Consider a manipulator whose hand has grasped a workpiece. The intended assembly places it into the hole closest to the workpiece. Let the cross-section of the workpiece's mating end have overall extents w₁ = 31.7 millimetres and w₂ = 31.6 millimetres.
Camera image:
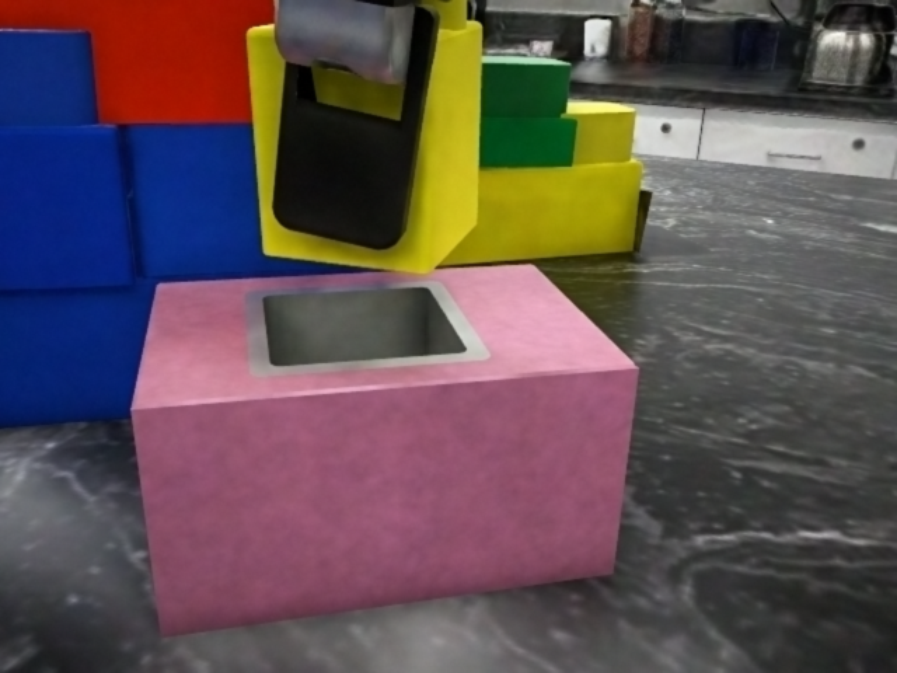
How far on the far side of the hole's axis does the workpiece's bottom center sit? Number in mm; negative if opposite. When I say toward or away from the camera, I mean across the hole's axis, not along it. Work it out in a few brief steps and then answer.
Bottom at (375, 238), hole at (358, 322)
Gap along the axis ≈ 17.0 mm
Pushed straight in, it lands at (376, 321)
Its miss has a component of 0.5 px to the far side
Scale that way ≈ 1.93 px/mm
Offset = 0.5 / 1.93 = 0.3 mm
Answer: 0.3
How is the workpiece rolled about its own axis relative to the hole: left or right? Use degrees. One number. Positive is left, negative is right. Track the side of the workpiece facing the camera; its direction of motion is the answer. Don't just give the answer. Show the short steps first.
Across its bottom, its midline runs from (299, 229) to (456, 247)
Matched to the hole, that would run from (290, 243) to (457, 233)
So it's rolled about 31° left
Answer: 31
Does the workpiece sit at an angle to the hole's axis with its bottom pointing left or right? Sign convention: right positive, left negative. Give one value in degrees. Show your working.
Bottom at (375, 238)
20 mm back along its center line: (373, 131)
If it were straight, that would be at (375, 130)
The difference has a component of 1.9 px left
At about 5.6 px/mm, that's 1.9 / 5.6 = 0.3 mm
Its tail end leans asin(0.3 / 20) = 1° that way, so its bottom points right
Answer: 1
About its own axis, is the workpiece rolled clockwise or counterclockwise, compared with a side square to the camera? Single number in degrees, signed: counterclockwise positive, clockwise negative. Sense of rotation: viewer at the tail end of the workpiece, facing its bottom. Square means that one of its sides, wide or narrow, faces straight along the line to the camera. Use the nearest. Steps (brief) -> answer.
Across its bottom, its midline runs from (299, 229) to (456, 247)
Square to the camera, that would run from (291, 239) to (459, 236)
So it's rolled about 22° clockwise
Answer: -22
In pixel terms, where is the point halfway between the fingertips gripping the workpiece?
(371, 205)
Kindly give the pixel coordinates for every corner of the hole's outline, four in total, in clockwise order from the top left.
(262, 295), (427, 286), (469, 352), (270, 367)
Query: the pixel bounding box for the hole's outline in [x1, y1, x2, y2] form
[262, 286, 469, 367]
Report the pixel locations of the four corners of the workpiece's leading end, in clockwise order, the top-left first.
(259, 255), (333, 207), (478, 222), (428, 275)
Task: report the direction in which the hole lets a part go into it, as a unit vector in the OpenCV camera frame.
[-0.03, 0.92, 0.39]
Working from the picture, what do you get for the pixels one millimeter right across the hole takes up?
5.1
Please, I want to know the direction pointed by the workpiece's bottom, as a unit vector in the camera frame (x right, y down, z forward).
[-0.01, 0.91, 0.42]
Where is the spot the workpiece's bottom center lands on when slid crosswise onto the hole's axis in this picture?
(357, 238)
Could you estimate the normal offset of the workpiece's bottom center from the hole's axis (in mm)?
3.5
